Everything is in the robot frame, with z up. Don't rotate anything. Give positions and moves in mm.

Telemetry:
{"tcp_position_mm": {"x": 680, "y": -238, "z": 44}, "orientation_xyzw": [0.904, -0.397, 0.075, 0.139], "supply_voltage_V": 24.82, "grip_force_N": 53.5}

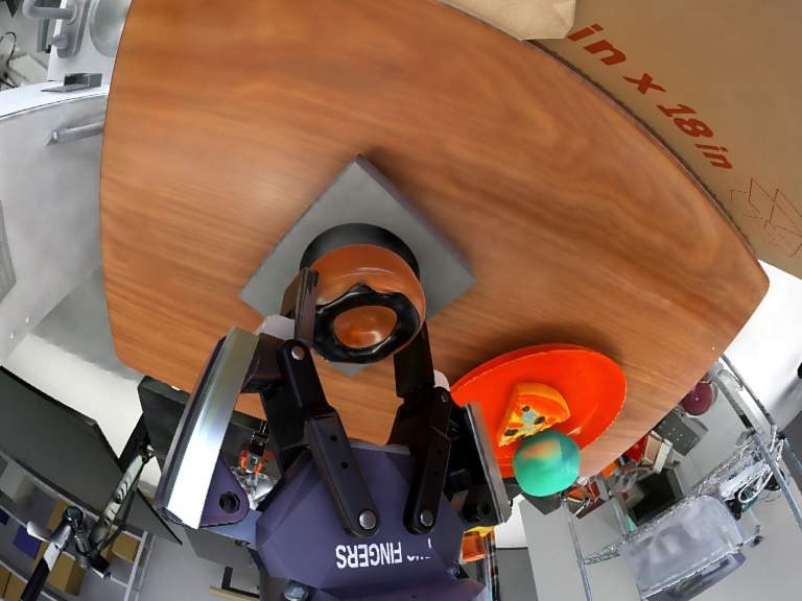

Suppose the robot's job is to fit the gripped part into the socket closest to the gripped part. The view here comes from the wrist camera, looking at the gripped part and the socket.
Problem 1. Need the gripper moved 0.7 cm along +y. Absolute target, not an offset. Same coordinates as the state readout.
{"x": 680, "y": -231, "z": 44}

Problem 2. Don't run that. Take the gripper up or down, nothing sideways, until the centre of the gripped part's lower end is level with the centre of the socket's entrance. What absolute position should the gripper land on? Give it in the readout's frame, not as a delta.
{"x": 680, "y": -238, "z": 31}
